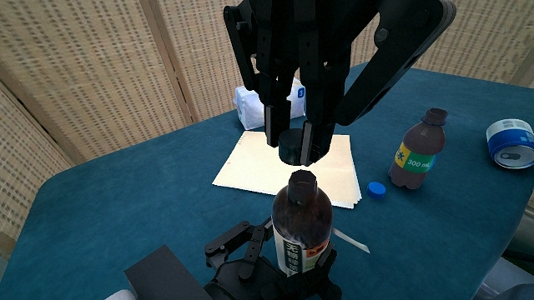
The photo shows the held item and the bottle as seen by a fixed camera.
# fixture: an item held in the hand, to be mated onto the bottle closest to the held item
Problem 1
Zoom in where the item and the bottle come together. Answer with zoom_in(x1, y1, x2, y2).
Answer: zoom_in(250, 120, 350, 220)
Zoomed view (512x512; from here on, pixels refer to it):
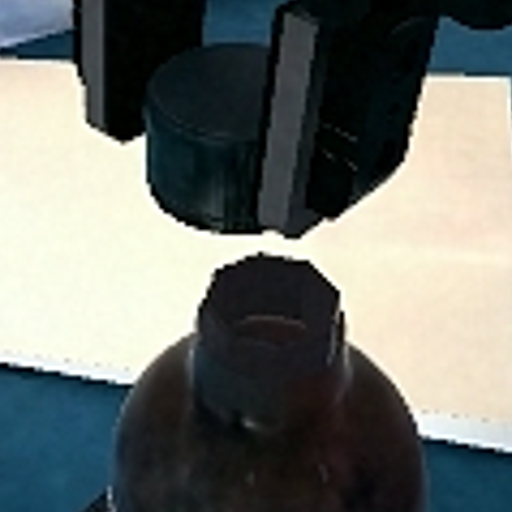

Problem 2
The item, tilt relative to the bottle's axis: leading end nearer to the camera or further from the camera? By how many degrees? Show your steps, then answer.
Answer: If it were straight, the item would be seen about 50° from end-on
It's seen about 51° from end-on
Its top leans 51 - 50 = 1° further from the camera, so its leading end points nearer to the camera
Answer: nearer, 1°

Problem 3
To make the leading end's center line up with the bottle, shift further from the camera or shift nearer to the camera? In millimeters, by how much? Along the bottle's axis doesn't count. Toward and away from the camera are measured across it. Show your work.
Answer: Leading end at (234, 177), bottle at (271, 299)
Gap along the axis ≈ 22.7 mm
Pushed straight on, it lands at (233, 272)
Its miss has a component of 24.8 px further from the camera
Scale that way ≈ 3.97 px/mm
Offset = 24.8 / 3.97 = 6.2 mm
Answer: nearer, 6.2 mm
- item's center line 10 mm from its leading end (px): (236, 130)
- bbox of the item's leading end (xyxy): [146, 126, 324, 237]
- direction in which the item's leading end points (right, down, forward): [0.06, 0.79, 0.61]
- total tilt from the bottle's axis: 1°
